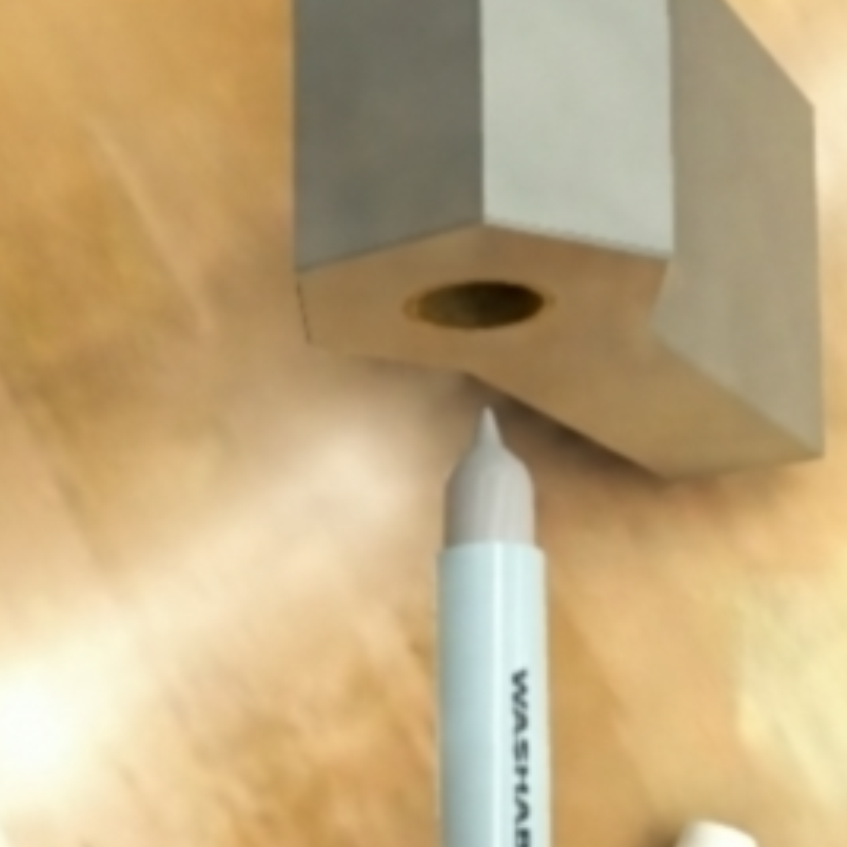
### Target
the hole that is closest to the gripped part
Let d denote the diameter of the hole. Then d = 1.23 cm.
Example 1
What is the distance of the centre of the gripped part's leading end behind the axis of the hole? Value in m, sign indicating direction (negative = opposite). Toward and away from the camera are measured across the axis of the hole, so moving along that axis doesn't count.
0.004

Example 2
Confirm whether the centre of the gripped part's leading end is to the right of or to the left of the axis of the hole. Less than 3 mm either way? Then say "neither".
neither

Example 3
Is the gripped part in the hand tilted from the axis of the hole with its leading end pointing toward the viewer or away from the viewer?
away

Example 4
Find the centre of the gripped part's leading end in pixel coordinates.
[485, 408]

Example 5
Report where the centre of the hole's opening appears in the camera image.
[478, 306]

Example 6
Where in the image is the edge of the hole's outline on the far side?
[479, 329]

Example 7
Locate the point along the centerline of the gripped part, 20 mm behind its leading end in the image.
[488, 610]

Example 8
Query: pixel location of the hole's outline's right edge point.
[544, 303]

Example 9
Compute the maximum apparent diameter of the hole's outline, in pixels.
130 px

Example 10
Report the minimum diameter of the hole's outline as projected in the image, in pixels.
47 px

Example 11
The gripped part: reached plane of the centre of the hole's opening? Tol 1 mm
no

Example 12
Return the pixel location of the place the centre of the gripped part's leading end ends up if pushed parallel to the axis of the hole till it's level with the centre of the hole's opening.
[484, 321]
